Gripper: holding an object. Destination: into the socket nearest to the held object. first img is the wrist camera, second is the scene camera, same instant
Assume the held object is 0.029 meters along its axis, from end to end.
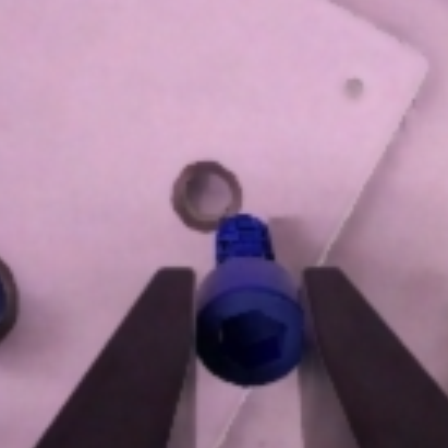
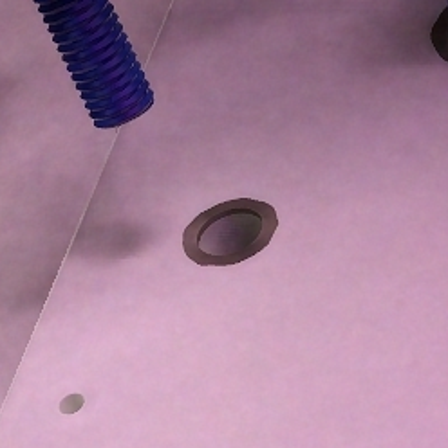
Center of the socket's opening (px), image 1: (207, 197)
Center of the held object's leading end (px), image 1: (242, 238)
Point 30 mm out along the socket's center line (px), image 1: (196, 221)
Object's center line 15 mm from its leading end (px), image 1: (245, 284)
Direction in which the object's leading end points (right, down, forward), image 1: [-0.02, -0.41, 0.91]
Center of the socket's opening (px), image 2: (229, 231)
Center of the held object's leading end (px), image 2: (125, 113)
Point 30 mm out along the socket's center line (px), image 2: (152, 43)
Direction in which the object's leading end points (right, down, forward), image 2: [0.42, 0.77, 0.48]
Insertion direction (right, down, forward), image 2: [0.39, 0.64, 0.66]
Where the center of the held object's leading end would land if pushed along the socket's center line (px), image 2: (178, 232)
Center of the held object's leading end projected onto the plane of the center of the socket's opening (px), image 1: (241, 219)
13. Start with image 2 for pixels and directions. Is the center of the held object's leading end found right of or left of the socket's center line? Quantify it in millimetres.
6.1 mm left
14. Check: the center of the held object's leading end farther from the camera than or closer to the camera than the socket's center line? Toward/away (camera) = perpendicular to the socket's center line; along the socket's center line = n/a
Farther
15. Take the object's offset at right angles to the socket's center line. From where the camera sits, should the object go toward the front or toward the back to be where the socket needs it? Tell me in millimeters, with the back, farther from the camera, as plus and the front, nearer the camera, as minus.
-4.0 mm
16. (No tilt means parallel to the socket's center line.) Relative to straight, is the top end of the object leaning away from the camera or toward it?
It leans 13 degrees away from the camera.
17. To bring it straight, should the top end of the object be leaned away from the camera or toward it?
Lean it 13 degrees toward the camera.
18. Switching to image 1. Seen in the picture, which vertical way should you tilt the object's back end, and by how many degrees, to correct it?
Up, 13°
